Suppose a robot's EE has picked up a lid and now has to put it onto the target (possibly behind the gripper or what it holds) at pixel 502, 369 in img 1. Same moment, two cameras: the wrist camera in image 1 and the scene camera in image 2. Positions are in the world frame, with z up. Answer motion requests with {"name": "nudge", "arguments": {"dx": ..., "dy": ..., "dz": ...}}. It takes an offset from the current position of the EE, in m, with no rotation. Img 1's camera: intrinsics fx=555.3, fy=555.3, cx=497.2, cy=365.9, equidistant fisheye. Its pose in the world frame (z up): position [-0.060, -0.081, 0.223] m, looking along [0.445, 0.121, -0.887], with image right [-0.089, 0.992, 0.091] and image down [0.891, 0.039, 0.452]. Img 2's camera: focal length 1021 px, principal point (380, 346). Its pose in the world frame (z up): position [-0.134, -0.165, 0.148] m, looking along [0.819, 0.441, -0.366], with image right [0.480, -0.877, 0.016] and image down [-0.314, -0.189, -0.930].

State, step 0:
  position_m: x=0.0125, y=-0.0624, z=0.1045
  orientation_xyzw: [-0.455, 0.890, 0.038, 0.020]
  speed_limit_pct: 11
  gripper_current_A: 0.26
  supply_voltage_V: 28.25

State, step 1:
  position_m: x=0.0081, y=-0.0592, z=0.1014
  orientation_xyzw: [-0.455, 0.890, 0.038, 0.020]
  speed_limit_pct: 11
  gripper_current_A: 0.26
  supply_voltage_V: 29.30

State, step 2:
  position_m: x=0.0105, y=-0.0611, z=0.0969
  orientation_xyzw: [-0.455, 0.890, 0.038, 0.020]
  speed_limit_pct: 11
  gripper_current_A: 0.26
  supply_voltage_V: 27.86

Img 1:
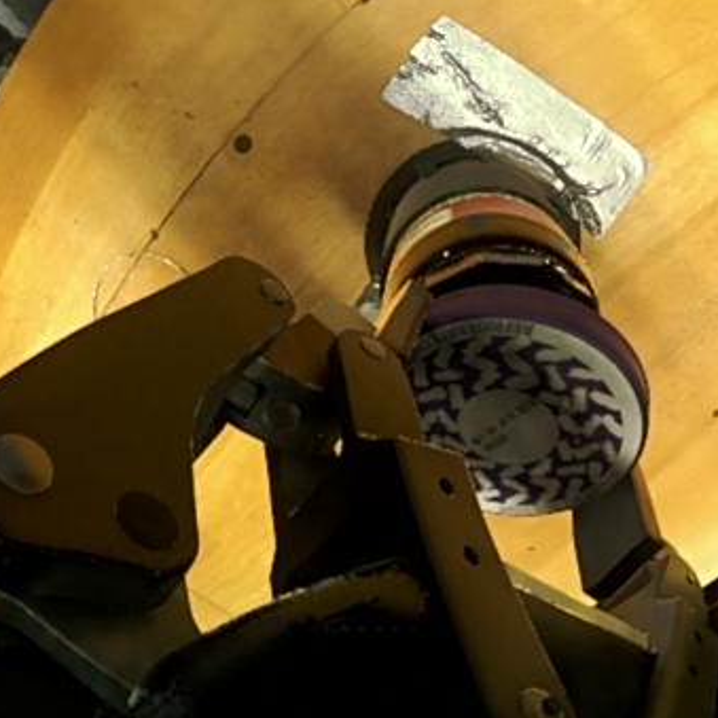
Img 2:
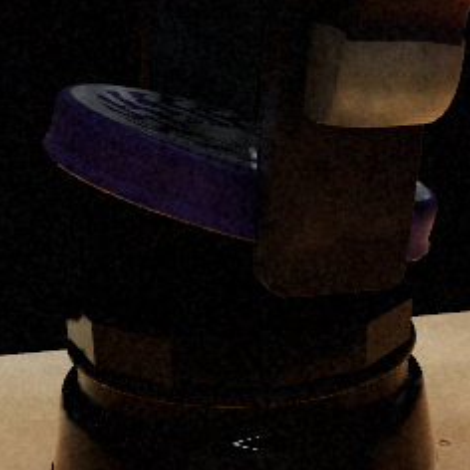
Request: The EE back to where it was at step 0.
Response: {"name": "nudge", "arguments": {"dx": 0.0020, "dy": -0.0013, "dz": 0.0076}}
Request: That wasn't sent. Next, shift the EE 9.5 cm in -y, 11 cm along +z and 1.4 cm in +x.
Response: {"name": "nudge", "arguments": {"dx": 0.0140, "dy": -0.0950, "dz": 0.1100}}
